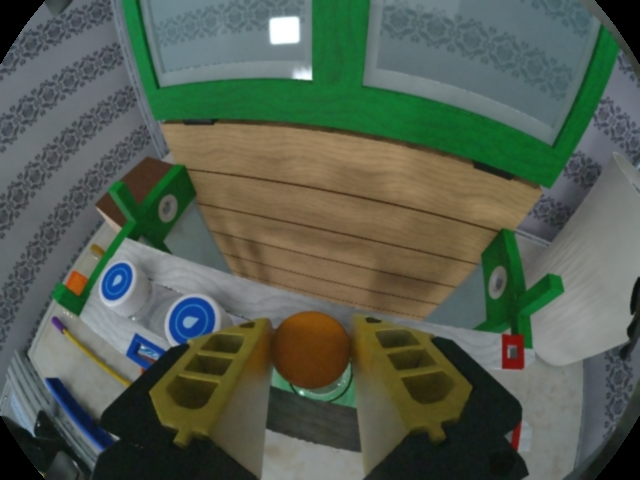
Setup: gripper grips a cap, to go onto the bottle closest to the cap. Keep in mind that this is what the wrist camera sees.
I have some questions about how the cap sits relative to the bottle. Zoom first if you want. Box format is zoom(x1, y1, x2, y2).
zoom(230, 270, 400, 440)
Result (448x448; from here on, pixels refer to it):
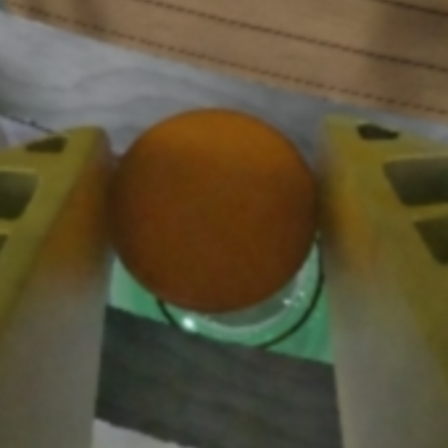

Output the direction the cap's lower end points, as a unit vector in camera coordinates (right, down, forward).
[-0.02, 0.55, 0.84]

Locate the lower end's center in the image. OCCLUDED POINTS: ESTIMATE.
(213, 219)

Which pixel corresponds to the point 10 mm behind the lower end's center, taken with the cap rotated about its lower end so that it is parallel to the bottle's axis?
(212, 205)

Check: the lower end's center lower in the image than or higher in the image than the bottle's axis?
higher

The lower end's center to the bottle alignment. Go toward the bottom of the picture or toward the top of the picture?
down

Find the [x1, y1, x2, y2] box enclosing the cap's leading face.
[115, 126, 311, 314]

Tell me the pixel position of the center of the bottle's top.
(237, 259)

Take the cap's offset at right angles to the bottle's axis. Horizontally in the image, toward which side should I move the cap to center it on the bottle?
The right.

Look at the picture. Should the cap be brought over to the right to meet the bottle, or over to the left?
right

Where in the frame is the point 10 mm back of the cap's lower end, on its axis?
(212, 210)

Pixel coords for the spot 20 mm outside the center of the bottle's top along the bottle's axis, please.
(238, 239)

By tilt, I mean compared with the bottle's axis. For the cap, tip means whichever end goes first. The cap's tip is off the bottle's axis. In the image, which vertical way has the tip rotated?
Up

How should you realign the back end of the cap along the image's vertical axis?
Tilt it up

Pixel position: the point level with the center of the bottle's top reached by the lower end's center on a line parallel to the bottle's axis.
(214, 222)
